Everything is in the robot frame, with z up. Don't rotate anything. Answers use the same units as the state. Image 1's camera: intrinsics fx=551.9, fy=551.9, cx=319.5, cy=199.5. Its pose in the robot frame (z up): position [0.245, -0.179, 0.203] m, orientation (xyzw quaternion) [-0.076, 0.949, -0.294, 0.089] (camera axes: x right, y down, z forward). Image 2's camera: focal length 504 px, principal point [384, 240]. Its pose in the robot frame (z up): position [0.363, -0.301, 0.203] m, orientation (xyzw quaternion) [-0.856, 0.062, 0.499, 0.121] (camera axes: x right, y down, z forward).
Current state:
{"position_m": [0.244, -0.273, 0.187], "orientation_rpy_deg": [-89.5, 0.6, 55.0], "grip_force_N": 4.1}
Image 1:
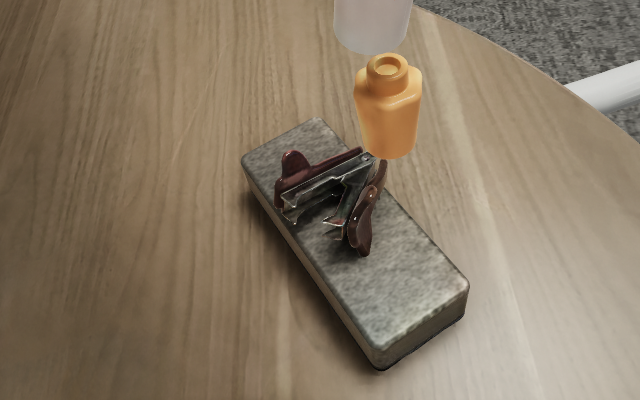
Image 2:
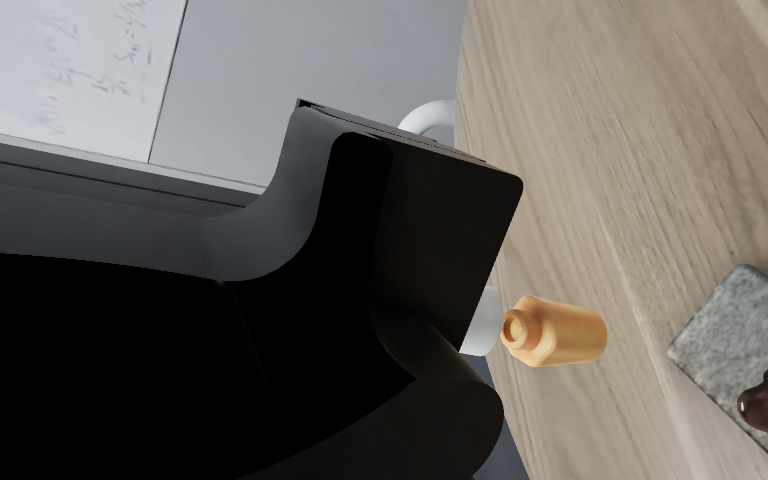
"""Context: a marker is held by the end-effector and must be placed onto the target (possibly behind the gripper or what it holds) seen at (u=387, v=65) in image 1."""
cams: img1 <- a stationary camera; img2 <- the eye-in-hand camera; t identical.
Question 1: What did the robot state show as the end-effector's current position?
[0.244, -0.273, 0.187]
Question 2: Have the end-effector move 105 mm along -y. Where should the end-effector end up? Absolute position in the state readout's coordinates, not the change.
[0.244, -0.378, 0.187]
